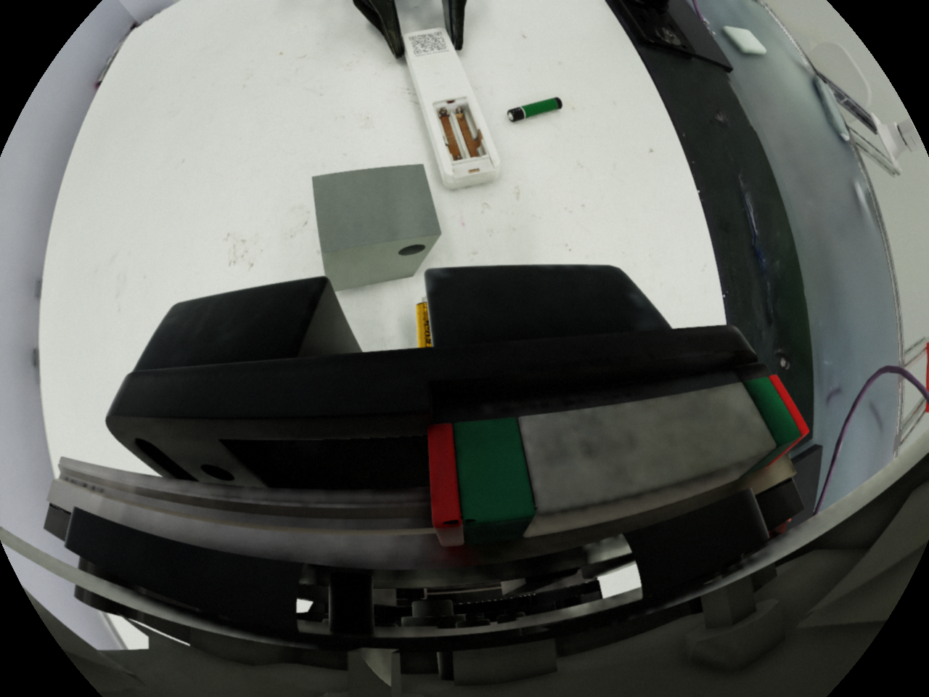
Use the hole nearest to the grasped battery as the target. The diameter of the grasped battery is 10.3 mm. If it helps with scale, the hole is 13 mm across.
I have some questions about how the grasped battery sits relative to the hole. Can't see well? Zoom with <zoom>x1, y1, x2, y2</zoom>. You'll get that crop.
<zoom>340, 180, 510, 350</zoom>
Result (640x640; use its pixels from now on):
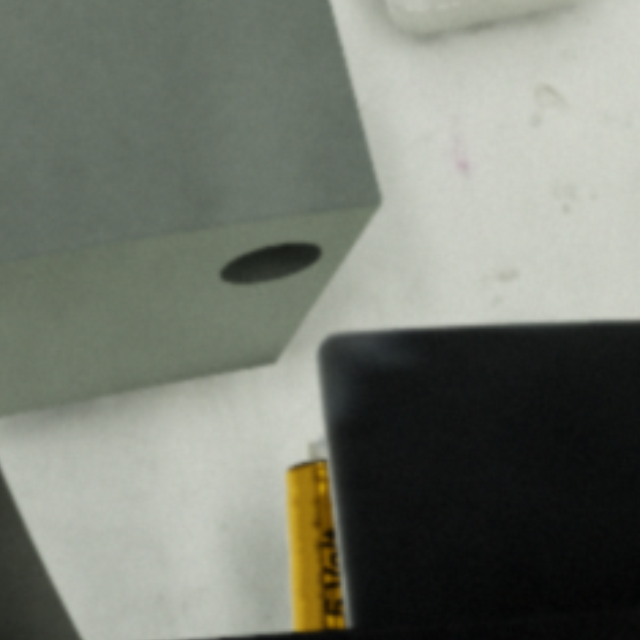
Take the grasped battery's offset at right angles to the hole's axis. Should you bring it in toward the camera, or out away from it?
In toward the camera
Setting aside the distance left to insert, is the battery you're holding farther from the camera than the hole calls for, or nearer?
Farther
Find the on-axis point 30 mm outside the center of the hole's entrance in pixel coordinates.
[326, 495]
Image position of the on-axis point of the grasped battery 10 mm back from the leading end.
[329, 548]
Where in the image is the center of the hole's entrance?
[271, 263]
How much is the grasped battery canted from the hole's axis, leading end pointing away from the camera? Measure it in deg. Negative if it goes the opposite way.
5
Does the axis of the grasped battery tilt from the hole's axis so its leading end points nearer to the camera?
no
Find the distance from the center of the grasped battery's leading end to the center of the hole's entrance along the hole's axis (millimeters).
26.3
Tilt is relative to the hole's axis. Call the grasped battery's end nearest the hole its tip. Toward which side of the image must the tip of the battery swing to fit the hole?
Left
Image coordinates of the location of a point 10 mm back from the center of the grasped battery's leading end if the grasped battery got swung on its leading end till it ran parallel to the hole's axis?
[345, 547]
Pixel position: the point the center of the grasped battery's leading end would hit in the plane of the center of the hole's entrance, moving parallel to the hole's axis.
[277, 268]
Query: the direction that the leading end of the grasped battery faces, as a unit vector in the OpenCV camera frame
[-0.07, -0.99, 0.11]
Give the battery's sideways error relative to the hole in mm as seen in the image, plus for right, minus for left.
+0.6 mm
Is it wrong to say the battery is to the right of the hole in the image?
No
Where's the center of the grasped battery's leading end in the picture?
[325, 468]
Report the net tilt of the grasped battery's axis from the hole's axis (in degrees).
11
